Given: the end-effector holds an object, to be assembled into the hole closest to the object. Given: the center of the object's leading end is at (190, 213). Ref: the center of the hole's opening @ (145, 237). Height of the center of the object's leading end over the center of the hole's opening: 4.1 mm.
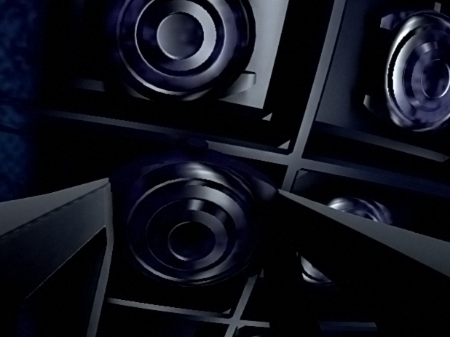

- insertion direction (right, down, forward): [0.03, -0.47, 0.88]
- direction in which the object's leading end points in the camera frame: [0.04, -0.47, 0.88]
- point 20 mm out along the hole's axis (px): (139, 284)
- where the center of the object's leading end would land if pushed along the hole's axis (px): (190, 205)
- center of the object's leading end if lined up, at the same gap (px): (144, 246)

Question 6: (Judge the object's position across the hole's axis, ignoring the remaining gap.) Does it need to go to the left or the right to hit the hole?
left

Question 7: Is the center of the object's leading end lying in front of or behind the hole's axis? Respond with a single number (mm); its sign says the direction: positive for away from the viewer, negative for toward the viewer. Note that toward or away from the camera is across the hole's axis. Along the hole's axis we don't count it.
-12.3

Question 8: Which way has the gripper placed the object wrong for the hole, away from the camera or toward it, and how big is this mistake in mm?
Toward the camera, 12.3 mm.
